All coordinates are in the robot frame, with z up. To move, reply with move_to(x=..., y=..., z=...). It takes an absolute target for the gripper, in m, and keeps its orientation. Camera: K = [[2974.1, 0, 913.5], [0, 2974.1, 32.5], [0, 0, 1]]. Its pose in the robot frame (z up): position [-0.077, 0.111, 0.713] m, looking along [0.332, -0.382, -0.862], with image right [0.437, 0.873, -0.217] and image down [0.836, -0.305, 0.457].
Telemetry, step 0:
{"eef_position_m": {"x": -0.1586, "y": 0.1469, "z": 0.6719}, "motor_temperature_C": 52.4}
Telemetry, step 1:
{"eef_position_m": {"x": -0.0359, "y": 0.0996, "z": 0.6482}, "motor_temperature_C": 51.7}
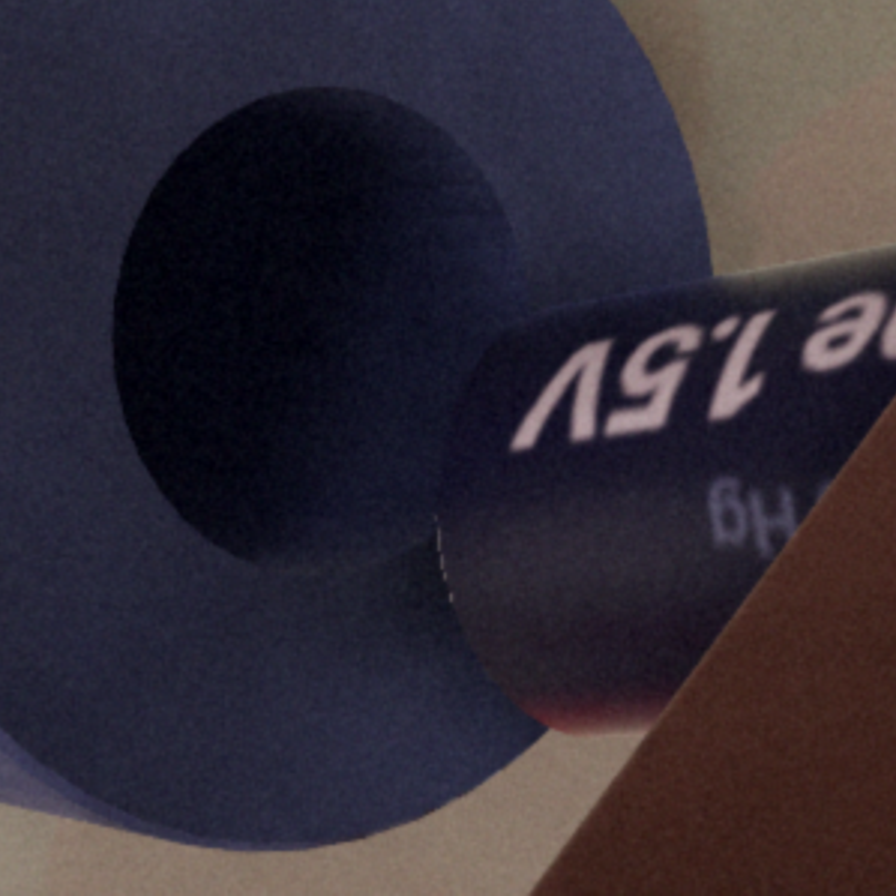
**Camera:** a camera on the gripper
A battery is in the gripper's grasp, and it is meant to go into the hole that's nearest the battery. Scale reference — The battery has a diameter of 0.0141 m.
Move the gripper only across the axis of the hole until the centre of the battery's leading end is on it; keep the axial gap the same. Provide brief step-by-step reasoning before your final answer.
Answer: Now at {"x": -0.0359, "y": 0.0996, "z": 0.6482}
Move by {"x": -0.0078, "y": 0.0001, "z": -0.0002}
x: -0.0359 - 0.0078 = -0.0437
y: 0.0996 + 0.0001 = 0.0997
z: 0.6482 - 0.0002 = 0.6480
So: move_to(x=-0.0437, y=0.0997, z=0.6480)
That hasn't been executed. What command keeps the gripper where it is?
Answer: move_to(x=-0.0359, y=0.0996, z=0.6482)
